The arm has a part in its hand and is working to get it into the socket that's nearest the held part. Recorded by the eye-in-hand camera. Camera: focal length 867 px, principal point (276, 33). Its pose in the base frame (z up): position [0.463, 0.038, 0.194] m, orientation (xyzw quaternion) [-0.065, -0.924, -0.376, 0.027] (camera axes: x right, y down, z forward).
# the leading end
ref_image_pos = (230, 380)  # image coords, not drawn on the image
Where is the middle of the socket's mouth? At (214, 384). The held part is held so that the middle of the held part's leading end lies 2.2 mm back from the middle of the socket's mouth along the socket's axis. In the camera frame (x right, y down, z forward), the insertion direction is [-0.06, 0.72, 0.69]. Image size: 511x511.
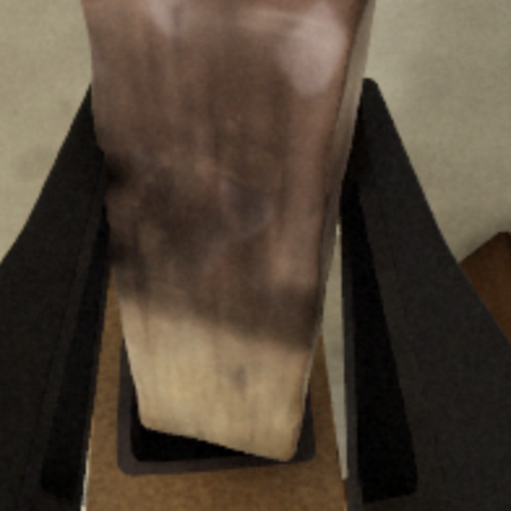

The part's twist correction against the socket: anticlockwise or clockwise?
The twist correction is anticlockwise.
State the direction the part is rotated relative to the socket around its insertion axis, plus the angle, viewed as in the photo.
clockwise, 18°
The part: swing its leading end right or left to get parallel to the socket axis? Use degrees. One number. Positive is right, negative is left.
-1
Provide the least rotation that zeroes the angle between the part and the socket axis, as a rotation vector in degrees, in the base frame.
[3, 0, -1]
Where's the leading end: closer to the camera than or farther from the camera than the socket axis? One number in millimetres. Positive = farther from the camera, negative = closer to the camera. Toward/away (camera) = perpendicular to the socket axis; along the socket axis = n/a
0.1
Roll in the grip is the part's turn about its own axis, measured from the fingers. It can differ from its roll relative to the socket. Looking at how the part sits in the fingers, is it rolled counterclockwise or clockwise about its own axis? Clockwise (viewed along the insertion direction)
Clockwise
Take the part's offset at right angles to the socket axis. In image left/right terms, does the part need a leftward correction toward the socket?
Yes
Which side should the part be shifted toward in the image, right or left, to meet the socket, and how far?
Left, 3.9 mm
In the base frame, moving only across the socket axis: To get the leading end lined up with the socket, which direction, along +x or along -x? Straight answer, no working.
+x
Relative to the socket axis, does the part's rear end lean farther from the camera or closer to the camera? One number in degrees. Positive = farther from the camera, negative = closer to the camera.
-3
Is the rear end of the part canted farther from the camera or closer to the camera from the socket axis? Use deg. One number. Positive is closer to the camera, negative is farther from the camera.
3
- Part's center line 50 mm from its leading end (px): (231, 280)
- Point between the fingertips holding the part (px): (236, 86)
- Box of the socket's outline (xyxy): [129, 315, 303, 464]
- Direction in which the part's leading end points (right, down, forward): [-0.04, 0.68, 0.73]
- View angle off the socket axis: 24°
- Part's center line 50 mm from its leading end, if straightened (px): (236, 267)
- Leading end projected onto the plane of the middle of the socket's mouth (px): (230, 384)
